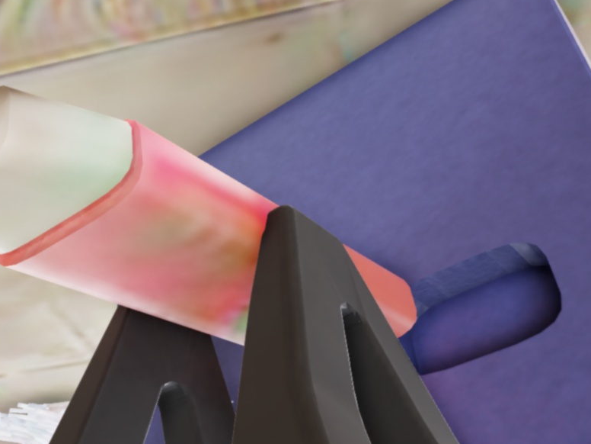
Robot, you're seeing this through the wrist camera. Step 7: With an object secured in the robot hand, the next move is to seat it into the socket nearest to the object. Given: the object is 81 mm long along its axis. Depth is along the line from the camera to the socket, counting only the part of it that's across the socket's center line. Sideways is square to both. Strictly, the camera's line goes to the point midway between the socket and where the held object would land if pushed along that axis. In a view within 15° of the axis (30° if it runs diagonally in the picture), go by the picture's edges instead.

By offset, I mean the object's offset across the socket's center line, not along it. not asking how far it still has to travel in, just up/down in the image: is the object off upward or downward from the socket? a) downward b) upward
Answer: a

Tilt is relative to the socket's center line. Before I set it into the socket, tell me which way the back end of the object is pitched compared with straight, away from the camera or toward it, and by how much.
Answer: Toward the camera by 6°

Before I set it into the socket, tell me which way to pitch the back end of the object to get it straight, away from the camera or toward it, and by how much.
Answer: Away from the camera by 6°

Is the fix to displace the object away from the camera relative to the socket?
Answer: No

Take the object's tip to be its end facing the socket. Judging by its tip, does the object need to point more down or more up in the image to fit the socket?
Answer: down

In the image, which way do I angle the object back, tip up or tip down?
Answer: Tip down

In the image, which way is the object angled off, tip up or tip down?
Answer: Tip up
